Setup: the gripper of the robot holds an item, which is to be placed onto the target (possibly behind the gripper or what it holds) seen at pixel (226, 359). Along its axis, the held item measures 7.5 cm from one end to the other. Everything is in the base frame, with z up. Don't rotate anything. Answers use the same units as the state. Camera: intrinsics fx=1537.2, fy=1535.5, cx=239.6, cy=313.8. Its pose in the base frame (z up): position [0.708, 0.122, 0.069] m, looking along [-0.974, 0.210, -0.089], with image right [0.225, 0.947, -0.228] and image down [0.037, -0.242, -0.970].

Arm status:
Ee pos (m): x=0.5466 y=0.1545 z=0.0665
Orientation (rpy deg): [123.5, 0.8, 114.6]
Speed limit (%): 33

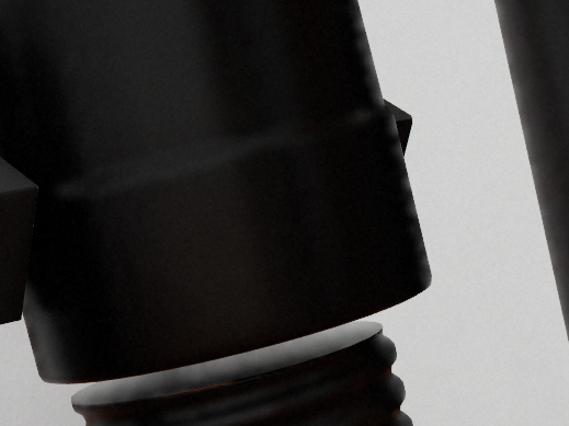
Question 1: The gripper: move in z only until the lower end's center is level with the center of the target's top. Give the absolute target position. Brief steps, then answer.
Now at x=0.5466 y=0.1545 z=0.0665
Move by x=0.0000 y=0.0000 z=-0.0030
x: 0.5466 + 0.0000 = 0.5466
y: 0.1545 + 0.0000 = 0.1545
z: 0.0665 - 0.0030 = 0.0635
So: x=0.5466 y=0.1545 z=0.0635
